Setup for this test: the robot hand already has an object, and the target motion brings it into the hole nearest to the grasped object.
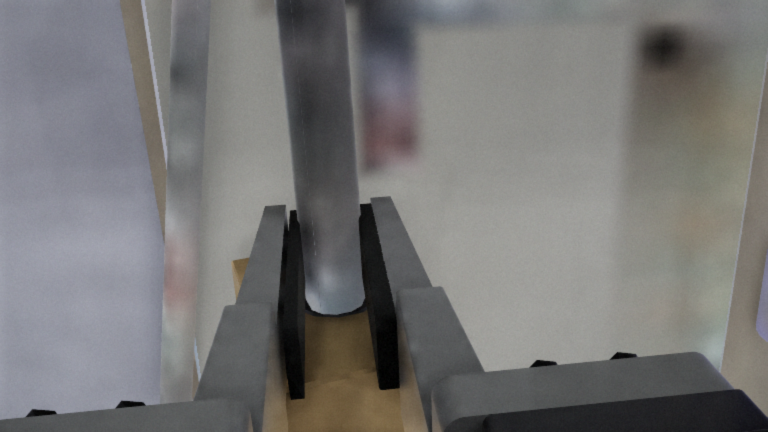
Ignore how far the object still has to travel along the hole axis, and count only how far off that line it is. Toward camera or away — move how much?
3.7 mm away from the camera.
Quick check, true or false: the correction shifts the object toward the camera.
False
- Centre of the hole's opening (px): (337, 295)
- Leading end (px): (336, 303)
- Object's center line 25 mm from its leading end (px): (326, 183)
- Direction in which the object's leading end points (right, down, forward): [0.06, 0.94, 0.34]
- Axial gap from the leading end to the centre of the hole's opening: 0.2 mm
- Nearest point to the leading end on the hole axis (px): (337, 295)
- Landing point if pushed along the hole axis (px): (336, 304)
